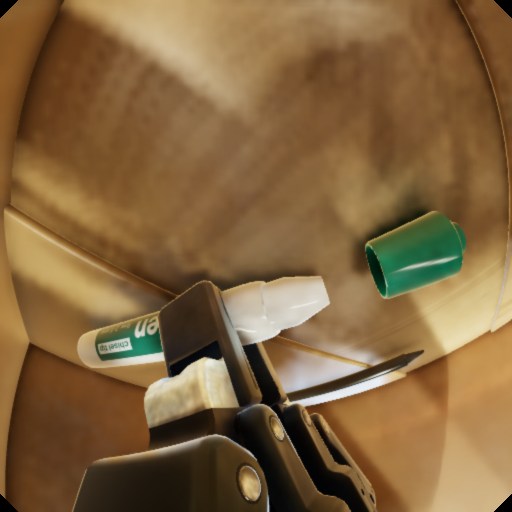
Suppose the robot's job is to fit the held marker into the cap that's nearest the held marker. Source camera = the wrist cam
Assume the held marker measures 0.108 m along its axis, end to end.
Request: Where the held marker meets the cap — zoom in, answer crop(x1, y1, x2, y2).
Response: crop(150, 190, 390, 430)
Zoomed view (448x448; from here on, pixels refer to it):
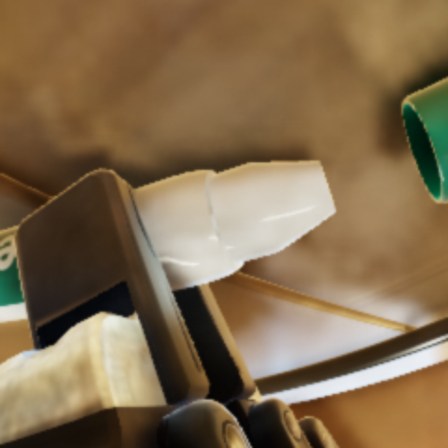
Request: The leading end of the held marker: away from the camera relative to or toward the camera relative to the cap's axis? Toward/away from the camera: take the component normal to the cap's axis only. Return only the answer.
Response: away
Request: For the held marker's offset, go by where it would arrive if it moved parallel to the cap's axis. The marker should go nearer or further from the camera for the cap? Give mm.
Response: Nearer, 3 mm.
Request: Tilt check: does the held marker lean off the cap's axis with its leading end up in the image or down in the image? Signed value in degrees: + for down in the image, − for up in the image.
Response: 0
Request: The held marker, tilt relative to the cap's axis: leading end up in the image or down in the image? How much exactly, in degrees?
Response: 0°
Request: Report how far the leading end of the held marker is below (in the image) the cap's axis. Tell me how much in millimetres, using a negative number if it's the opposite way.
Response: 0
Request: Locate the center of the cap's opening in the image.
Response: (421, 151)
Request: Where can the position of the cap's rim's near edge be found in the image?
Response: (432, 147)
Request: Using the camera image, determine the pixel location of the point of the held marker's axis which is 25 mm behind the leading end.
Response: (177, 233)
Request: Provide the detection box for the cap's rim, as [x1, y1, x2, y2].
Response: [403, 103, 441, 199]
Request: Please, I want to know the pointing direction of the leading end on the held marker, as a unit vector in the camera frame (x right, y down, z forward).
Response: [0.91, -0.33, -0.24]
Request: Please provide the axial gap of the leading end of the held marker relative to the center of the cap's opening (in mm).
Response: 15
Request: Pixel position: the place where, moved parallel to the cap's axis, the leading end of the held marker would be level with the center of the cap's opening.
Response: (418, 153)
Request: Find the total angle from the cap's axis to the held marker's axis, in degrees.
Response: 0
